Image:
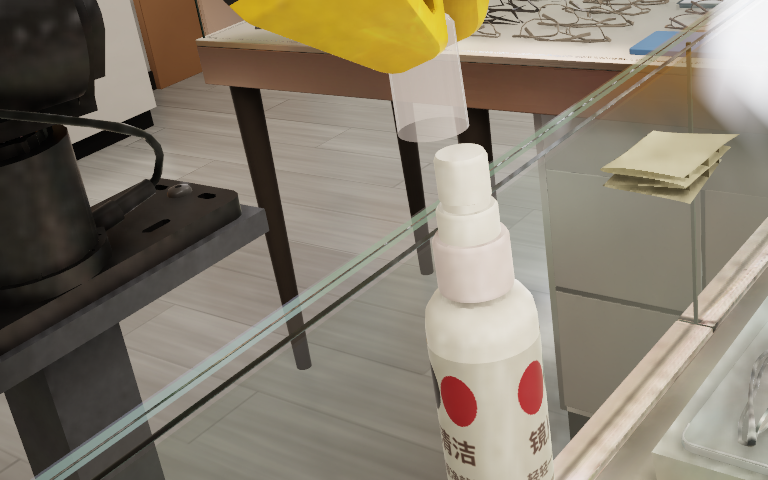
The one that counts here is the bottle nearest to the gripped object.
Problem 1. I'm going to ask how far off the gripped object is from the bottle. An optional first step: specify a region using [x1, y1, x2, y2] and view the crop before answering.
[330, 40, 510, 220]
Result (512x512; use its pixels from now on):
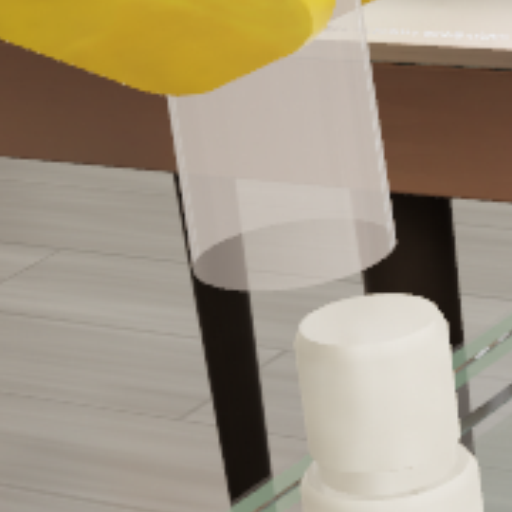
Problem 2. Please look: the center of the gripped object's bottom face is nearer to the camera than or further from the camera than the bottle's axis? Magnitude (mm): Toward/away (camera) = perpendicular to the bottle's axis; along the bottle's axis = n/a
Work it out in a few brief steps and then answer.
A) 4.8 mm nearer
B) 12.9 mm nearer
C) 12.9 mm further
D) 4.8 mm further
Bottom at [294, 253], bottle at [368, 319]
Gap along the axis ≈ 8.2 mm
Pushed straight on, it lands at [307, 349]
Its miss has a component of 21.1 px nearer to the camera
Scale that way ≈ 4.36 px/mm
Offset = 21.1 / 4.36 = 4.8 mm
So: A
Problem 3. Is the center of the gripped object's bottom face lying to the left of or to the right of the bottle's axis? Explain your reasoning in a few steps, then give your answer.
Bottom at [294, 253], bottle at [368, 319]
Gap along the axis ≈ 8.2 mm
Pushed straight on, it lands at [307, 349]
Its miss has a component of 65.0 px to the left
Scale that way ≈ 12.26 px/mm
Offset = 65.0 / 12.26 = 5.3 mm
So: Left
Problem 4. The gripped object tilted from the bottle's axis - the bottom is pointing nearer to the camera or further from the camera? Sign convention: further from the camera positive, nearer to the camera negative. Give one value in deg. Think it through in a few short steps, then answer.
Bottom at [294, 253]
10 mm back along its center line: [276, 133]
If it were straight, that would be at [277, 134]
The difference has a component of 0.2 px further from the camera
At about 3.74 px/mm, that's 0.2 / 3.74 = 0.1 mm
Its top leans asin(0.1 / 10) = 1° that way, so its bottom points nearer to the camera
So: -1
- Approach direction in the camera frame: [0.15, 0.90, 0.42]
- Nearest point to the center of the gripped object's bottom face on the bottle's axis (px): [356, 225]
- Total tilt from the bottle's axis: 1°
